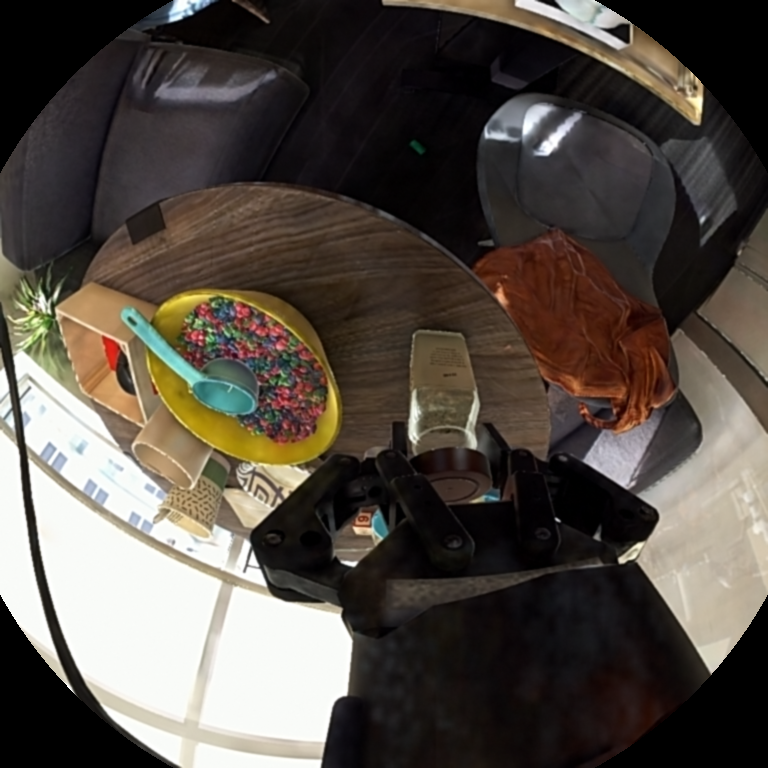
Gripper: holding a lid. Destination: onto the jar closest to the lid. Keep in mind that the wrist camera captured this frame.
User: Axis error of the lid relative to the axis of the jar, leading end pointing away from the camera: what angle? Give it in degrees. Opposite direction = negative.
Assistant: -6
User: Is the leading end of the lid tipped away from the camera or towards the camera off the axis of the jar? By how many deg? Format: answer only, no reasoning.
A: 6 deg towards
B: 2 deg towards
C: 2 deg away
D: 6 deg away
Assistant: A
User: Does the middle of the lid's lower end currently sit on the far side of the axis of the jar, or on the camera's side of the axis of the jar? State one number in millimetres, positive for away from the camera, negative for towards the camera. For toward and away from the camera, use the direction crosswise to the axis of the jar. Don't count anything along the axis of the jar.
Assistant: -10.2
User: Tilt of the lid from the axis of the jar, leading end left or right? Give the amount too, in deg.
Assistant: 2 deg left
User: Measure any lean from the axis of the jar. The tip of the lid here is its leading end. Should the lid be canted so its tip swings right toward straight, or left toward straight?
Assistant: Right
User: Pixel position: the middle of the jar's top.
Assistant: (444, 447)
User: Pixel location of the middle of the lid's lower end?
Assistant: (446, 469)
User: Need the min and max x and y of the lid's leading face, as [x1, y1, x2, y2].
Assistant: [403, 446, 488, 487]
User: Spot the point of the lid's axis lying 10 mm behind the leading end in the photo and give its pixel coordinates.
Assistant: (447, 486)
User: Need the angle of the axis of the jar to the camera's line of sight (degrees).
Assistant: 52
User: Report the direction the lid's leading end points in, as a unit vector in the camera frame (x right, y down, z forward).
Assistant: [0.04, -0.71, 0.70]
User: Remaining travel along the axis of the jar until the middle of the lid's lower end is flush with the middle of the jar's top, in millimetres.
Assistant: 22.6 mm
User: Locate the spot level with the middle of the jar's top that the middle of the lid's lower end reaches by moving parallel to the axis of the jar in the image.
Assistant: (444, 436)
